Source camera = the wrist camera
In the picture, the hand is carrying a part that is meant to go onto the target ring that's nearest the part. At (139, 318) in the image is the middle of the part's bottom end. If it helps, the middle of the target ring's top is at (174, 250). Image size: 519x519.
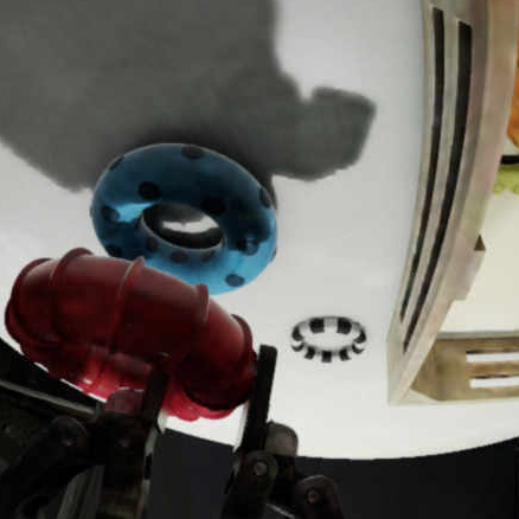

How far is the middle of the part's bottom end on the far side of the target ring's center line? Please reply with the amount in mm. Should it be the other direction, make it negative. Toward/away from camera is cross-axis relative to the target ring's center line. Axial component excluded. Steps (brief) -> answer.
Leading end at (139, 318), target ring at (174, 250)
Gap along the axis ≈ 45.5 mm
Pushed straight on, it lands at (168, 235)
Its miss has a component of 12.2 px to the near side
Scale that way ≈ 1.33 px/mm
Offset = 12.2 / 1.33 = 9.2 mm
Final answer: -9.2
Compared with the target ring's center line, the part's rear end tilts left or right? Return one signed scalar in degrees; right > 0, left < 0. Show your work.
Leading end at (139, 318)
30 mm back along its center line: (114, 387)
If it were straight, that would be at (116, 387)
The difference has a component of 1.6 px left
At about 2.75 px/mm, that's 1.6 / 2.75 = 0.6 mm
Its rear end leans asin(0.6 / 30) = 1° that way, so its leading end points right
Final answer: -1
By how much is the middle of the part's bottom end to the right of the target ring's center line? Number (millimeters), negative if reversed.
-4.9
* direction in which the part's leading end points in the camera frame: [0.24, -0.81, 0.54]
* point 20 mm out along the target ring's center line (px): (163, 283)
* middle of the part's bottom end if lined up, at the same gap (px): (147, 331)
